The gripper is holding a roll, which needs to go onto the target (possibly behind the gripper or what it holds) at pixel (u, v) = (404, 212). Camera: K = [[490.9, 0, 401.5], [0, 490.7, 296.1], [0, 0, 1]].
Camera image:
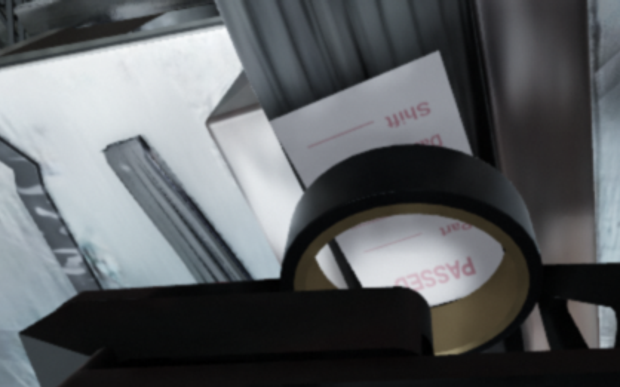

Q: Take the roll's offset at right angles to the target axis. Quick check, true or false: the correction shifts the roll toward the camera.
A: True
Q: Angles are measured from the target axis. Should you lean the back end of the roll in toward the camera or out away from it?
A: toward
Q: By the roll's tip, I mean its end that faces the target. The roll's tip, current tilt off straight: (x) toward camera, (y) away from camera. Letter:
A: x
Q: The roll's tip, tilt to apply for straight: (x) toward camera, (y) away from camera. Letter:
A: y
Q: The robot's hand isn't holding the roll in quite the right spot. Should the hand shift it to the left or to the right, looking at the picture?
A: It should shift it to the left.
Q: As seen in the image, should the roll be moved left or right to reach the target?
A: Left
